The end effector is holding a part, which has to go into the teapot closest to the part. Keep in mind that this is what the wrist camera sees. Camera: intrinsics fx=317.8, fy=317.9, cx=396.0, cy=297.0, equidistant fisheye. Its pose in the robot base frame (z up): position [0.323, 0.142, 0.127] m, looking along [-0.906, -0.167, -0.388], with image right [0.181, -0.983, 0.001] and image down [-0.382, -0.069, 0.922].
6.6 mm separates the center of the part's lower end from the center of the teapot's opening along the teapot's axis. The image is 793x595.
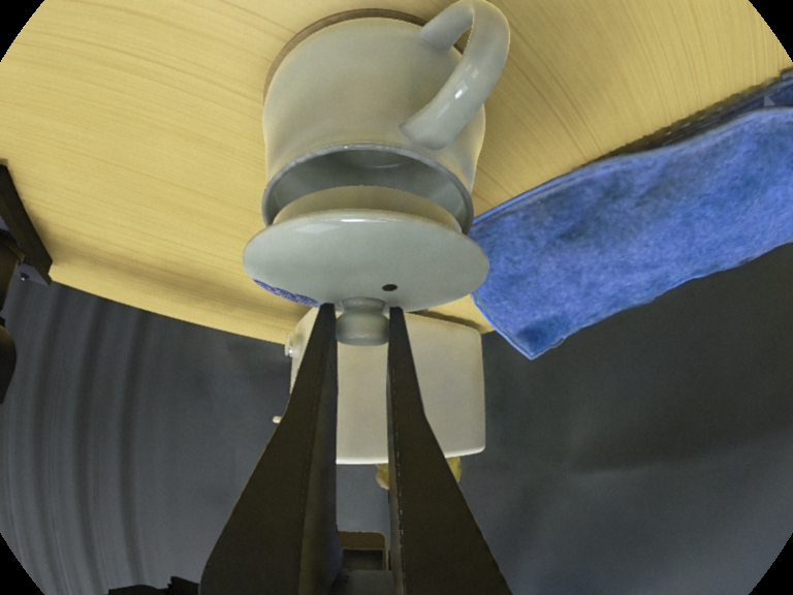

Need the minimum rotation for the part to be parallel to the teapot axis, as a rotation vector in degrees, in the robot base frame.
[-1, 5, 0]
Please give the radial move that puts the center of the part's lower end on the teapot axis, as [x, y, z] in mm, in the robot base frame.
[-2.8, 0.0, 0.0]
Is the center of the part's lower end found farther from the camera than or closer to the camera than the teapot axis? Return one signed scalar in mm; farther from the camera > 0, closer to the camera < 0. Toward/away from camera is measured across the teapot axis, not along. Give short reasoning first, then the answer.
Leading end at [366, 240], teapot at [366, 226]
Gap along the axis ≈ 6.6 mm
Pushed straight in, it lands at [367, 220]
Its miss has a component of 5.7 px closer to the camera
Scale that way ≈ 2.03 px/mm
Offset = 5.7 / 2.03 = 2.8 mm
Final answer: -2.8
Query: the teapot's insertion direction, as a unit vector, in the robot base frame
[0.00, 0.00, -1.00]
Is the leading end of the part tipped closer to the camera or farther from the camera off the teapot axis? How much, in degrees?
Closer, 5°
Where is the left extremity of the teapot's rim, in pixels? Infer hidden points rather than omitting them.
[269, 223]
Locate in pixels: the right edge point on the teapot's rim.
[463, 233]
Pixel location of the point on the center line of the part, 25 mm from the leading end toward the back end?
[362, 330]
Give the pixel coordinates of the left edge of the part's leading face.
[275, 237]
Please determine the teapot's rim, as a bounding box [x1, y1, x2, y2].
[267, 151, 467, 272]
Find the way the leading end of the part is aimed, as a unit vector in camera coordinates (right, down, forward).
[0.01, -0.95, 0.30]
